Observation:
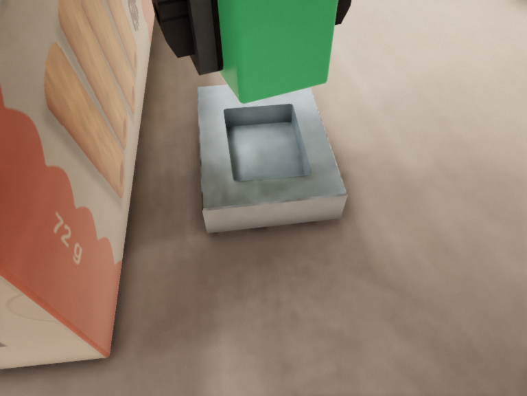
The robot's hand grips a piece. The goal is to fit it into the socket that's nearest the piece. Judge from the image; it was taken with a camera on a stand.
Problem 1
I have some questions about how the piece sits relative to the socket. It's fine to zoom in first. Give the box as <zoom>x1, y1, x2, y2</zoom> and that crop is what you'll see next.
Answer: <zoom>110, 0, 380, 270</zoom>
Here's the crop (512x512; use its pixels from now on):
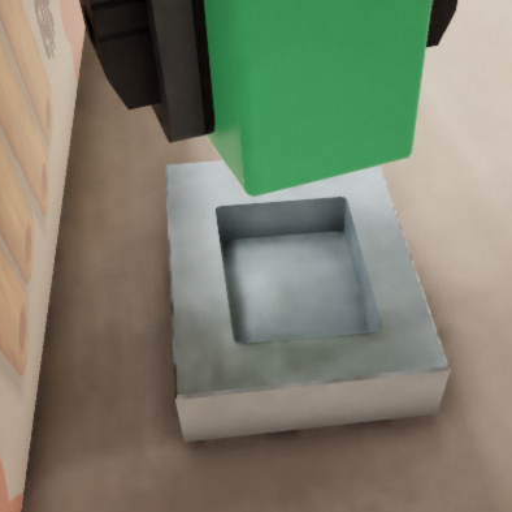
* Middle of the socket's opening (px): [293, 264]
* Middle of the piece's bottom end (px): [282, 121]
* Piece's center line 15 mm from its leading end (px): [280, 28]
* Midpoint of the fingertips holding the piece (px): [275, 47]
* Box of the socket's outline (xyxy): [215, 195, 384, 346]
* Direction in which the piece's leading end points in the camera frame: [0.02, 0.65, 0.76]
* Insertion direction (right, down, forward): [0.00, 0.60, 0.80]
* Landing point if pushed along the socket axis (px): [283, 266]
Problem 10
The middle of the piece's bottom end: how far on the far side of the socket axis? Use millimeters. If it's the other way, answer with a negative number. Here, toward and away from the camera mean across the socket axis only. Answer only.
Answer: -0.7
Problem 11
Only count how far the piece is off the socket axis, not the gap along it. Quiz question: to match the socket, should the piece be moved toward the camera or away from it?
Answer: Away from it
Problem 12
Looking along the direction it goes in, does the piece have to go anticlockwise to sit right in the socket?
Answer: No
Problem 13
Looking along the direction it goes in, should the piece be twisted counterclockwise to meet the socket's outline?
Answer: No.
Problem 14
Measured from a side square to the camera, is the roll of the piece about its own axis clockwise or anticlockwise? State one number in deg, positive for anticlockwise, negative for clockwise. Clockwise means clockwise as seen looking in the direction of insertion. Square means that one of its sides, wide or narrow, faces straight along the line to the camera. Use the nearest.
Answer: +21.9
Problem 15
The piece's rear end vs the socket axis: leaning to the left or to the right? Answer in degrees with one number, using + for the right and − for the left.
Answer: -1.2
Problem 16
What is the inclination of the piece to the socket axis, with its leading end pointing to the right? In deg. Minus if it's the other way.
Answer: +1.2
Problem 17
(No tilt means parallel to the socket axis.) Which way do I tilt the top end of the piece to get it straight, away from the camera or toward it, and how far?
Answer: Toward the camera, 3.8 degrees
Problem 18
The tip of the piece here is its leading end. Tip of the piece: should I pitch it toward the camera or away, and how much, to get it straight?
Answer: Away, 3.8°
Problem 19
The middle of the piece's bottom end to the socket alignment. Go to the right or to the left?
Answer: Right
